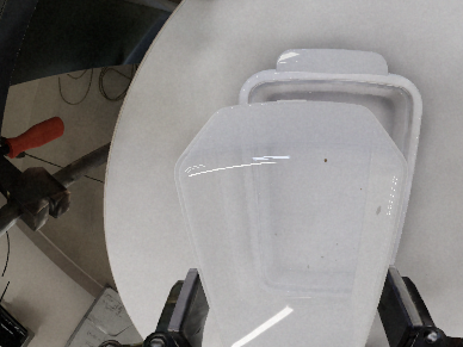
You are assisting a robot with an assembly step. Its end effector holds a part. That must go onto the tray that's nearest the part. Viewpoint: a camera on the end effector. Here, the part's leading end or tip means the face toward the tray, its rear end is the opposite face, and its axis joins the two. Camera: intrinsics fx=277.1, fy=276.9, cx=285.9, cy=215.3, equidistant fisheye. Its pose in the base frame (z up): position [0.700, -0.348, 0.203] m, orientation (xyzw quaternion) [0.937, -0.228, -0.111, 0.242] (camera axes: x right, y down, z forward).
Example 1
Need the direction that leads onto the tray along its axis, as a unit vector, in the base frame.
[0.00, 0.00, -1.00]
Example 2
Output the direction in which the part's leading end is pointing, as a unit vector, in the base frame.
[-0.05, 0.04, -1.00]
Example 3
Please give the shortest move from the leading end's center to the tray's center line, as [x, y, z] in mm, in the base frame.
[22.4, -0.5, 0.0]
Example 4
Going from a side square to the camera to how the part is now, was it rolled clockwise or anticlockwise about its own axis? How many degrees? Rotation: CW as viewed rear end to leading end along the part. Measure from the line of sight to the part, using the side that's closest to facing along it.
2 degrees anticlockwise
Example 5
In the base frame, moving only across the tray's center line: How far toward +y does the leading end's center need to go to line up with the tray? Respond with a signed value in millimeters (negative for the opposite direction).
-0.5
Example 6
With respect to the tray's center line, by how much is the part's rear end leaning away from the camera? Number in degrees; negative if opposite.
+1
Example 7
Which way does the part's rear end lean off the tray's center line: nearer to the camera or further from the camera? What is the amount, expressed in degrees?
1 degree further
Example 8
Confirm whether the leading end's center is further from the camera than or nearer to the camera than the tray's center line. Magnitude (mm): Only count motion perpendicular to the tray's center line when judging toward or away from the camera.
10.2 mm further
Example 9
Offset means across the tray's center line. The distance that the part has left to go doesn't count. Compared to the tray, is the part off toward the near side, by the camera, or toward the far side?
Toward the far side, 10.2 mm.
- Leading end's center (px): (294, 226)
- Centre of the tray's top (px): (328, 207)
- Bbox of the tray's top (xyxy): [239, 49, 422, 307]
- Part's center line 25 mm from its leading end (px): (293, 253)
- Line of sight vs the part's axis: 33 degrees
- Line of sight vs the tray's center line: 29 degrees
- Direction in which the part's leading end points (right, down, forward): [0.03, -0.52, 0.86]
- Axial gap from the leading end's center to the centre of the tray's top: 7.5 mm
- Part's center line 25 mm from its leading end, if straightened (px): (290, 252)
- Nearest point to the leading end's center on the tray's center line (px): (328, 213)
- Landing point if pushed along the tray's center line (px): (295, 220)
